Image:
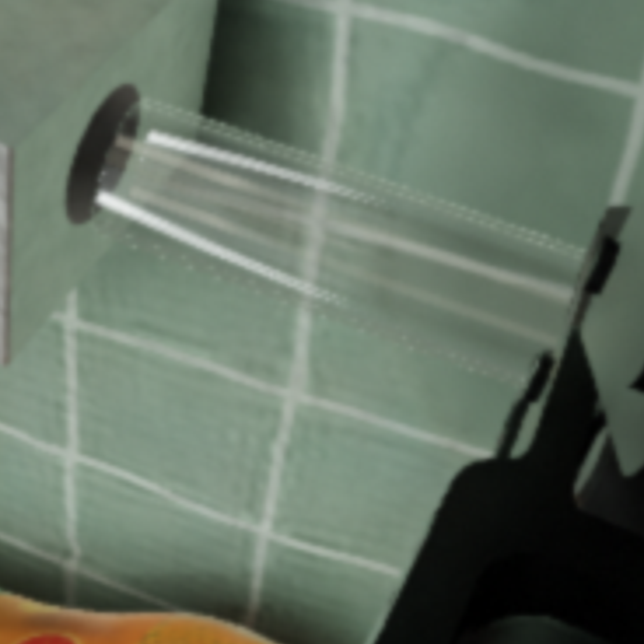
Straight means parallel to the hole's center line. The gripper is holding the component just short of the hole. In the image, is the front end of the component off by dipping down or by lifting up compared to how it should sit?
down
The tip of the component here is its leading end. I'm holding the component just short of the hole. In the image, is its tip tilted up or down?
Down
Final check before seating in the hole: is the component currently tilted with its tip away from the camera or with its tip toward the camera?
It is tilted with its tip 5° toward the camera.
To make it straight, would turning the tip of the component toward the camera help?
No
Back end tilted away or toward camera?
away
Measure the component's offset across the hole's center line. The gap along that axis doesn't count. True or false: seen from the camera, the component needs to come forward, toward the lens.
True
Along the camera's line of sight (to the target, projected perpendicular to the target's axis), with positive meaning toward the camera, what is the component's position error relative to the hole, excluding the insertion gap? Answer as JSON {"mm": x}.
{"mm": -2.6}
